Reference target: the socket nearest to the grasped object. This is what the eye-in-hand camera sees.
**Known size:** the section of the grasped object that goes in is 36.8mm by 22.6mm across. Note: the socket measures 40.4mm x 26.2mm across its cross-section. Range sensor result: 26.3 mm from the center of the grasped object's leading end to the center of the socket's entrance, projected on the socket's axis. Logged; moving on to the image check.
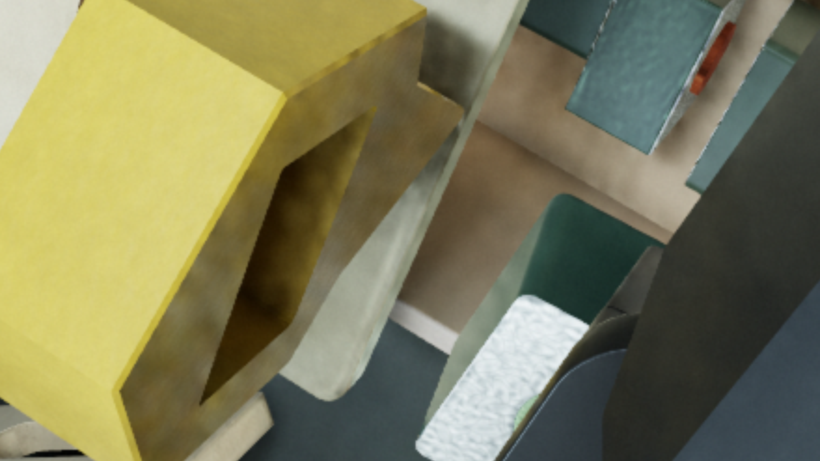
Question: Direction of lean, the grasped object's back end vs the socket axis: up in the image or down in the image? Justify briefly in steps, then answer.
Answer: Leading end at (481, 320)
10 mm back along its center line: (546, 353)
If it were straight, that would be at (544, 358)
The difference has a component of 5.4 px up in the image
At about 7.41 px/mm, that's 5.4 / 7.41 = 0.7 mm
Its back end leans asin(0.7 / 10) = 4° that way, so its leading end points down in the image
Final answer: Up
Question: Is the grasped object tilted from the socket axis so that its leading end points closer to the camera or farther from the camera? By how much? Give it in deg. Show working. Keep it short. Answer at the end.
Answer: If it were straight, the grasped object would be seen about 83° from end-on
It's seen about 97° from end-on
Its back end leans 97 - 83 = 14° farther from the camera, so its leading end points closer to the camera
Final answer: Closer, 14°
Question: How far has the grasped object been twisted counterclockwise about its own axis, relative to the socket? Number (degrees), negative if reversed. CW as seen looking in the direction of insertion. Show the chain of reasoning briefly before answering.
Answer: Across its leading end, its midline runs from (432, 394) to (537, 234)
Matched to the socket, that would run from (426, 408) to (542, 221)
So it's rolled about 9° counterclockwise
Final answer: 9
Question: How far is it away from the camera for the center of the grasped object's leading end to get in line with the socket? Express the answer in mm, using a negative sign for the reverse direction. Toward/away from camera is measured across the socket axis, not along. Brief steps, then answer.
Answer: Leading end at (481, 320), socket at (288, 255)
Gap along the axis ≈ 26.3 mm
Pushed straight in, it lands at (320, 222)
Its miss has a component of 9.7 px farther from the camera
Scale that way ≈ 1.92 px/mm
Offset = 9.7 / 1.92 = 5.1 mm
Final answer: -5.1
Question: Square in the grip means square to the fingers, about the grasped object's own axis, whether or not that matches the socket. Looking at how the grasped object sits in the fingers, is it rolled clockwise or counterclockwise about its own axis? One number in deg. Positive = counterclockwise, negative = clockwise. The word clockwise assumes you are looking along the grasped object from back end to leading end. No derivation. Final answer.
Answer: 9
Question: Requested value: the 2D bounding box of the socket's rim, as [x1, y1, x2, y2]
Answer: [196, 101, 380, 409]
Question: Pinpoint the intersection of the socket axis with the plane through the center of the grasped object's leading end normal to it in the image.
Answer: (453, 357)
